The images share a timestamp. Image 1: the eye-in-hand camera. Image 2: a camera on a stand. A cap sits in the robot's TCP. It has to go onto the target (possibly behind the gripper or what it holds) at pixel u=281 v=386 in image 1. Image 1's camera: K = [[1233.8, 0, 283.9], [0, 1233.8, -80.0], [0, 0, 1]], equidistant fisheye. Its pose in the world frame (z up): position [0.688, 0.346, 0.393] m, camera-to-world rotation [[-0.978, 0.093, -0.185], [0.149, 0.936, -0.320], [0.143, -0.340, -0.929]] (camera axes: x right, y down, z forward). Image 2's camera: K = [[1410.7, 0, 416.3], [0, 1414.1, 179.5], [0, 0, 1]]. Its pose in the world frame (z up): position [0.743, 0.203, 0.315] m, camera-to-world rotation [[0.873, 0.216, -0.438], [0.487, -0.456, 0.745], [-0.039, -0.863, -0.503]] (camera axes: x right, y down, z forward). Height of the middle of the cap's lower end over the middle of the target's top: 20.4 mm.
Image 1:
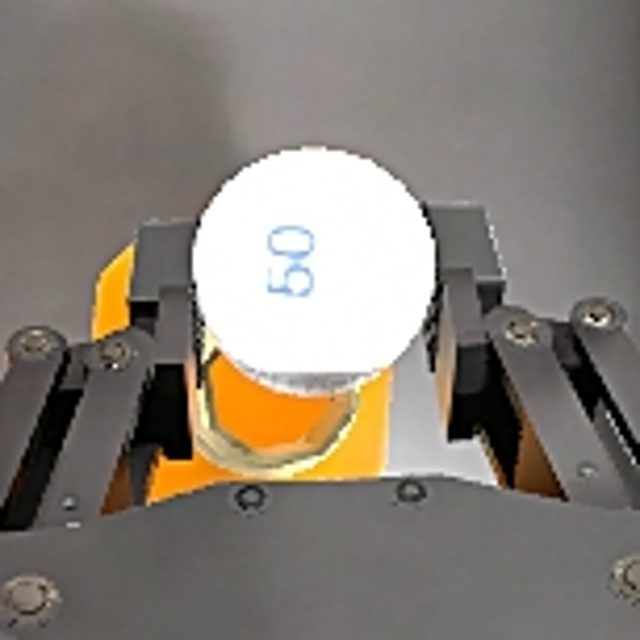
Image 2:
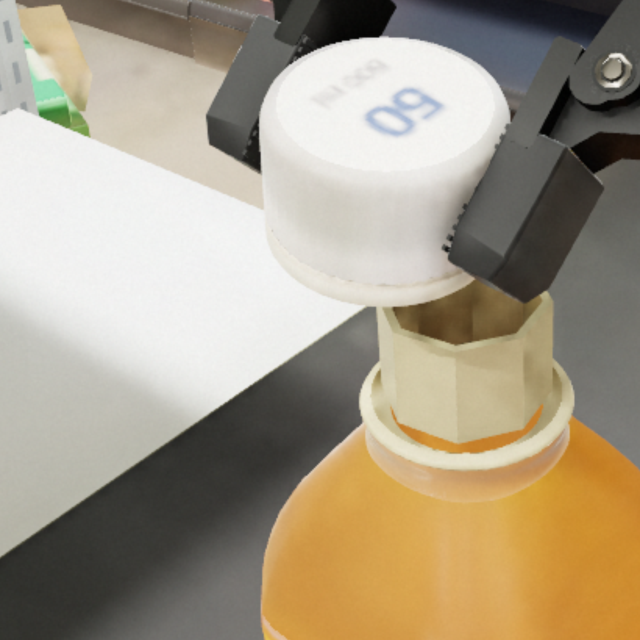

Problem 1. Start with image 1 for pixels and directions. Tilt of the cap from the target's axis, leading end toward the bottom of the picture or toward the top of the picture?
down
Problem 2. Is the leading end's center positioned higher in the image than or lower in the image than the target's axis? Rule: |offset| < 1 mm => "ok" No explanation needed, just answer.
higher
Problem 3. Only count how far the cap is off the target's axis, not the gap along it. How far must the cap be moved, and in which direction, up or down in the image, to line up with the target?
15.2 mm down
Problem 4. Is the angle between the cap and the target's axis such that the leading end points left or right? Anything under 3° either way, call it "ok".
right
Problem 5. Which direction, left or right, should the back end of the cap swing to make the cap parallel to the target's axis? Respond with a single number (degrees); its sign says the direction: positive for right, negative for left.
8.7
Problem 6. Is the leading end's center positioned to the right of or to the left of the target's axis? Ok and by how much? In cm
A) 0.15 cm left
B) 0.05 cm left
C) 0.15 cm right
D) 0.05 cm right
C
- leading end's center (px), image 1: (312, 286)
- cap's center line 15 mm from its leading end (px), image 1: (313, 269)
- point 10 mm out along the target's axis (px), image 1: (291, 388)
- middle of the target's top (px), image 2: (463, 297)
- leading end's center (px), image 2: (384, 223)
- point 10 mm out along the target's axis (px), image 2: (461, 241)
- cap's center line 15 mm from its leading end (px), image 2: (385, 137)
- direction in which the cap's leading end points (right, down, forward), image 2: [-0.02, 0.76, 0.64]
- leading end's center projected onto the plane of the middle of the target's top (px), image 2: (391, 344)
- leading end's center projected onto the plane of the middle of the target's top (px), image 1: (291, 293)
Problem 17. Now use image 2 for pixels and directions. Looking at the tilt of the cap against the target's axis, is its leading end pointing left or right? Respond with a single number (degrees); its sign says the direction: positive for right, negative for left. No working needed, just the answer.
-3.1
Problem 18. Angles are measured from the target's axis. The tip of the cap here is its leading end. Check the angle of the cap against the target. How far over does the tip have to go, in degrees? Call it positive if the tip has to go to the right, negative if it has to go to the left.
+3.1°
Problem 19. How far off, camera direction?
10.9 mm too close to the camera.
